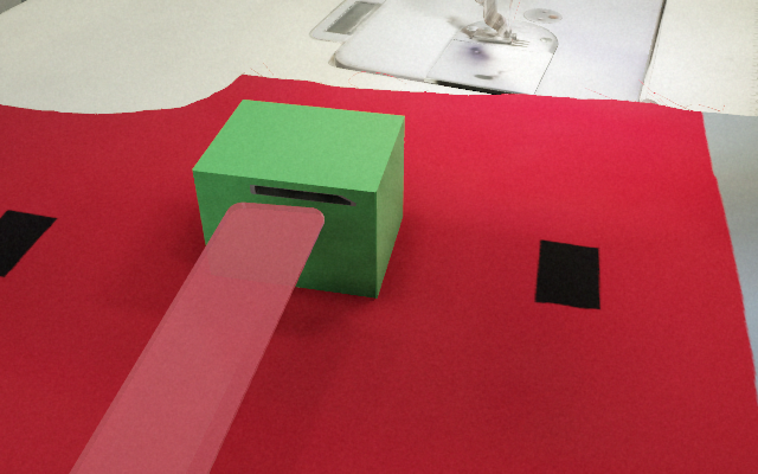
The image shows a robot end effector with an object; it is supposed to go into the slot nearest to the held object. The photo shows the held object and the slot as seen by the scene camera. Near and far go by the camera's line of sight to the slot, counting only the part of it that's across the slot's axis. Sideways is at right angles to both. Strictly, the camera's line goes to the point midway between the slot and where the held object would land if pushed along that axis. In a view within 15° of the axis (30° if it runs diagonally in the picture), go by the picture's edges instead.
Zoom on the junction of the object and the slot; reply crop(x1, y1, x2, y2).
crop(20, 44, 450, 474)
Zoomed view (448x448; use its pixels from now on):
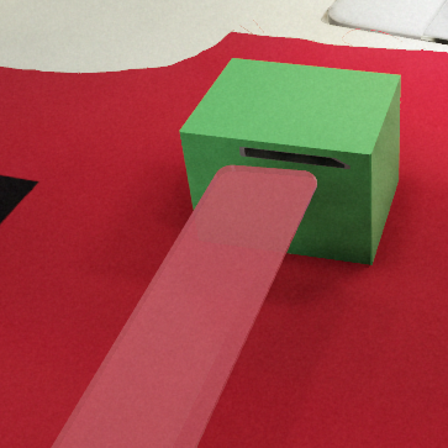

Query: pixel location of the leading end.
(270, 170)

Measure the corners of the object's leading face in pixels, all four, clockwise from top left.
(224, 164), (314, 171), (315, 177), (226, 170)

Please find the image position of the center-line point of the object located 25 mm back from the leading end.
(242, 223)

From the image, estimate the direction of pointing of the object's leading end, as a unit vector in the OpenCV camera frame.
[0.25, -0.67, 0.70]

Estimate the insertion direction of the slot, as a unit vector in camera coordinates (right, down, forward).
[0.21, -0.60, 0.77]

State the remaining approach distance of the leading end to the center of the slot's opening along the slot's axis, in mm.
14 mm

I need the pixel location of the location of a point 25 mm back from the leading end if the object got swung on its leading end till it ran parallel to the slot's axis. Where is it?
(245, 217)

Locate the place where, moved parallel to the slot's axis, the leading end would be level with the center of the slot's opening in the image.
(282, 147)

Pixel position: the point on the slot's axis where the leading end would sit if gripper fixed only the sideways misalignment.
(282, 181)

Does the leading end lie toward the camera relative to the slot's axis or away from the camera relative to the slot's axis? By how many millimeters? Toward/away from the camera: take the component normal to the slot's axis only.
toward, 2 mm

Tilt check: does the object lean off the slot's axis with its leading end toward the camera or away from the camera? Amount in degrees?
toward, 6°

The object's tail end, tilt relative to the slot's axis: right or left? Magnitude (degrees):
0°

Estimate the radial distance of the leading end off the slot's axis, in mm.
5 mm
